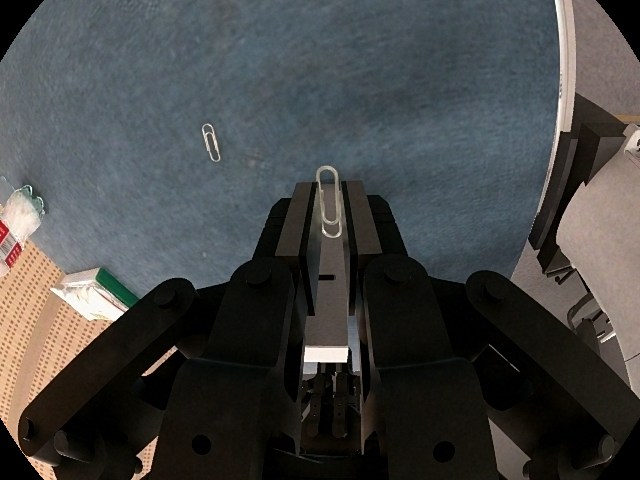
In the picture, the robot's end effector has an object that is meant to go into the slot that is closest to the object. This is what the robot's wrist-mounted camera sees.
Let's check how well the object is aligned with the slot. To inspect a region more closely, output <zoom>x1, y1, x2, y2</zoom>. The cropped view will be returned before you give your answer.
<zoom>260, 160, 410, 310</zoom>
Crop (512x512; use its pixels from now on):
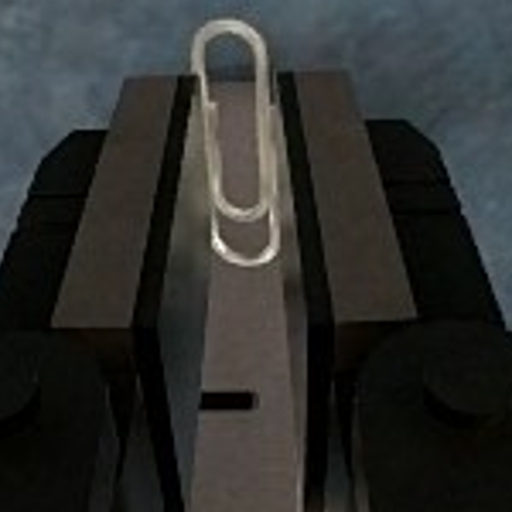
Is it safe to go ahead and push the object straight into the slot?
No. Swing the object's tail end 8.1° nearer to the camera, pivoting on its leading end. Turn it 10.1° anticlockwise, as seen from its tail end. Move the object 4.7 mm to the left and 2.0 mm further from the camera. Then push it straight in.
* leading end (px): [245, 263]
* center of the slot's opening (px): [216, 401]
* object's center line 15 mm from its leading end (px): [239, 146]
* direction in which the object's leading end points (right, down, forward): [0.07, 0.78, 0.63]
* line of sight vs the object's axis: 51.6°
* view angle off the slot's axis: 34.6°
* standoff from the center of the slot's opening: 28.9 mm
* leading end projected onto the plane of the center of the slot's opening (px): [251, 411]
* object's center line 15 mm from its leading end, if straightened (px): [240, 158]
